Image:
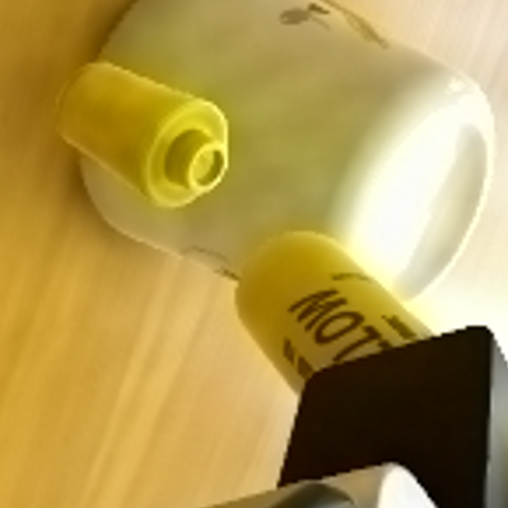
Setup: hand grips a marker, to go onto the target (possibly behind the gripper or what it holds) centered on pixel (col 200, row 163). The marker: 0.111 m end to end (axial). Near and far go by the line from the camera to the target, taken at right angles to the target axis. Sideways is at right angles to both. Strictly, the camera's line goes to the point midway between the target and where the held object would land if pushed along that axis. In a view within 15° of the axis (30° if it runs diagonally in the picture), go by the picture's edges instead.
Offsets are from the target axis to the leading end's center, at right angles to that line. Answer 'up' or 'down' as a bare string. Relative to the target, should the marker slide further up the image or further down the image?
up
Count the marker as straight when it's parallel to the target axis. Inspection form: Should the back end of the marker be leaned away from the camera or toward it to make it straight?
The back end should be leaned 30° away from the camera.
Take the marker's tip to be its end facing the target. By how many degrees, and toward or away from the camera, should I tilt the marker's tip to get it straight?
30 degrees, toward the camera.
